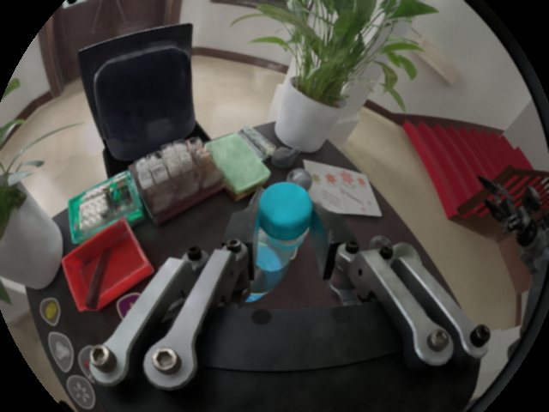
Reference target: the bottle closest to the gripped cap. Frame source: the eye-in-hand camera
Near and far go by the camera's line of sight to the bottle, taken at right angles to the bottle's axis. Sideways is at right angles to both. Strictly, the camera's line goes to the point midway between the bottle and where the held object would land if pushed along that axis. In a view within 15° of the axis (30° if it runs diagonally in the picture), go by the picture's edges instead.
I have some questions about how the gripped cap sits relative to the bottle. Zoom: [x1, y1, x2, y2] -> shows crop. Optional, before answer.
[220, 180, 320, 280]
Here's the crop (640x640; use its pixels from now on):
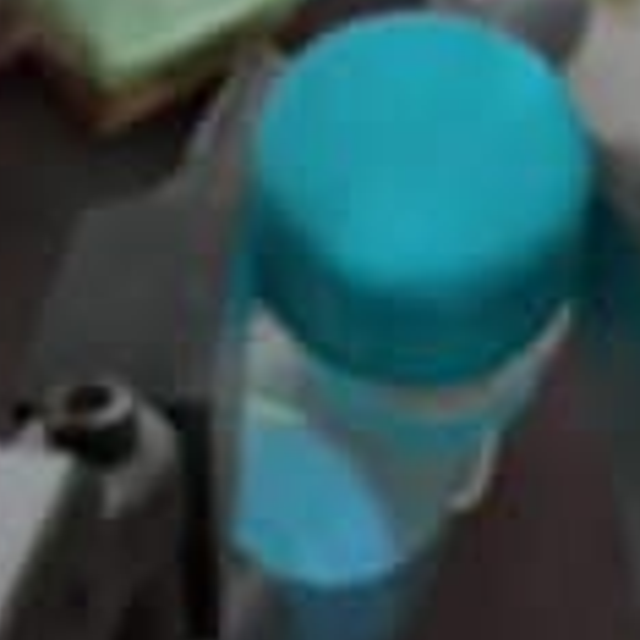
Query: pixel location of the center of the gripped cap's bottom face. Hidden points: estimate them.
(412, 237)
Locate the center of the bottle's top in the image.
(470, 265)
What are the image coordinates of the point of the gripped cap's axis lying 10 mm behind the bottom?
(420, 184)
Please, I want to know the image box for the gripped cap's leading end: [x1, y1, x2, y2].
[247, 99, 574, 392]
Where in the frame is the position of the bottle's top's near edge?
(412, 347)
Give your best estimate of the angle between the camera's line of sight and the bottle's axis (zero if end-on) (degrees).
34.6
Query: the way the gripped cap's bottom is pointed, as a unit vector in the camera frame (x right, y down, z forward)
[-0.02, 0.52, 0.85]
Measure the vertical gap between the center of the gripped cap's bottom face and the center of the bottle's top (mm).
8
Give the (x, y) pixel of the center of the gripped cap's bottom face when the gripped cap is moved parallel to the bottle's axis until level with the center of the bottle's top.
(387, 274)
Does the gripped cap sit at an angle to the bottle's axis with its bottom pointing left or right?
Right
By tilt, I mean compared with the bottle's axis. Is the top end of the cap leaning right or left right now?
Left
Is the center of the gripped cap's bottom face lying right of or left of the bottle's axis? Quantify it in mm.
6 mm left
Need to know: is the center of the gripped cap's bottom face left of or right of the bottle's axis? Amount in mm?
6 mm left
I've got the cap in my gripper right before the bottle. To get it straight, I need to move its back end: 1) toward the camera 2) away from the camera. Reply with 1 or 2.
2
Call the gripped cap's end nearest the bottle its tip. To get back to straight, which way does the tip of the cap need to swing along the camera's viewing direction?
Toward the camera
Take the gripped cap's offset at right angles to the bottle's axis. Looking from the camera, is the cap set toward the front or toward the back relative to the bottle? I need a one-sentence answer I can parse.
It is set toward the front.
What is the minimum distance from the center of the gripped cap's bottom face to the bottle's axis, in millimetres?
10
